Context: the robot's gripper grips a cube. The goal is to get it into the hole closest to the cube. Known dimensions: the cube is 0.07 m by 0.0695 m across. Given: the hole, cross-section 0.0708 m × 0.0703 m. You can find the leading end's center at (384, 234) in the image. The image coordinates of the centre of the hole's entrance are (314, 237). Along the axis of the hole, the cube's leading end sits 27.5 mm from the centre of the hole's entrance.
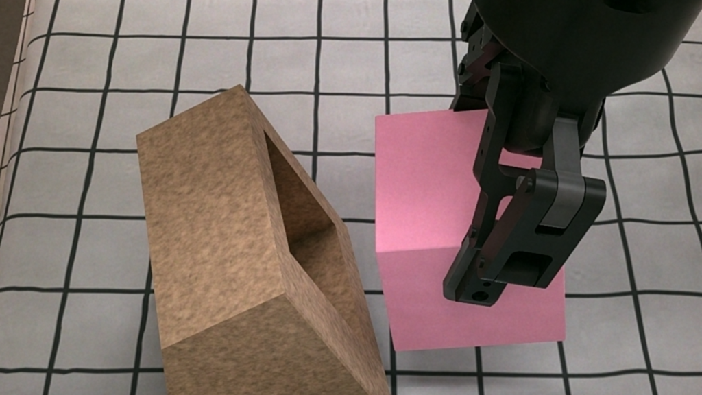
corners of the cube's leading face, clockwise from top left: (374, 114), (392, 219), (394, 352), (375, 251)
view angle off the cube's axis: 85.2 degrees
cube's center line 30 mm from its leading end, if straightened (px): (450, 203)
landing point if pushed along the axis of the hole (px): (325, 261)
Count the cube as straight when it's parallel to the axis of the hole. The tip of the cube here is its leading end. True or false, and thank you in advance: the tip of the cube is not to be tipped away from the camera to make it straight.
False
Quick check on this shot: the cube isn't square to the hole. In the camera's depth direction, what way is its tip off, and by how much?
Toward the camera, 4.6°
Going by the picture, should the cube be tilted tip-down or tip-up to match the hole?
tip-down
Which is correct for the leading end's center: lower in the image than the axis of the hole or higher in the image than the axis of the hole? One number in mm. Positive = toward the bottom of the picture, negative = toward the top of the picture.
+11.1
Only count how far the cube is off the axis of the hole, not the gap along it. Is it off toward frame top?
No
